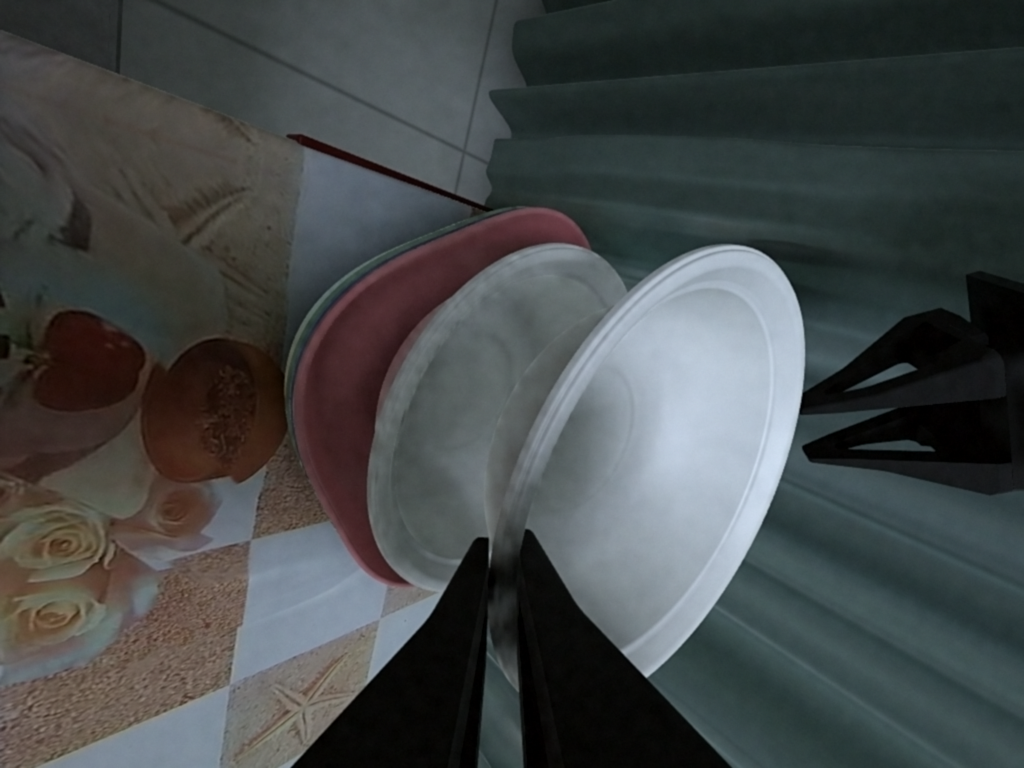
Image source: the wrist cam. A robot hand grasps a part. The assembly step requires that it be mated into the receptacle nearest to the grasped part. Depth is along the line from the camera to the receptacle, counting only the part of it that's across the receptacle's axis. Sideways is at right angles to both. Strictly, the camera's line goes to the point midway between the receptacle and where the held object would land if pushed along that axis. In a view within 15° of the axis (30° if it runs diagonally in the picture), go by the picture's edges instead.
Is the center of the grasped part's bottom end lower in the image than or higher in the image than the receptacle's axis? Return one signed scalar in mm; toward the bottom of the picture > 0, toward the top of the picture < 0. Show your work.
Leading end at [580, 437], receptacle at [537, 431]
Gap along the axis ≈ 17.4 mm
Pushed straight in, it lands at [543, 418]
Its miss has a component of 14.9 px toward the top of the picture
Scale that way ≈ 2.64 px/mm
Offset = 14.9 / 2.64 = 5.6 mm
Answer: -5.6

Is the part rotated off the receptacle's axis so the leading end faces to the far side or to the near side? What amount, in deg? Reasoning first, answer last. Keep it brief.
Leading end at [580, 437]
30 mm back along its center line: [650, 473]
If it were straight, that would be at [655, 476]
The difference has a component of 4.9 px to the near side
At about 1.11 px/mm, that's 4.9 / 1.11 = 4.4 mm
Its tail end leans asin(4.4 / 30) = 8° that way, so its leading end points to the far side
Answer: Far side, 8°

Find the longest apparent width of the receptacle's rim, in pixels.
349 px

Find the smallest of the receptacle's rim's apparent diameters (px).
199 px

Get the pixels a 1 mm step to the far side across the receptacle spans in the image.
1.4

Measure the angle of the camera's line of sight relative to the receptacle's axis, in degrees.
57°
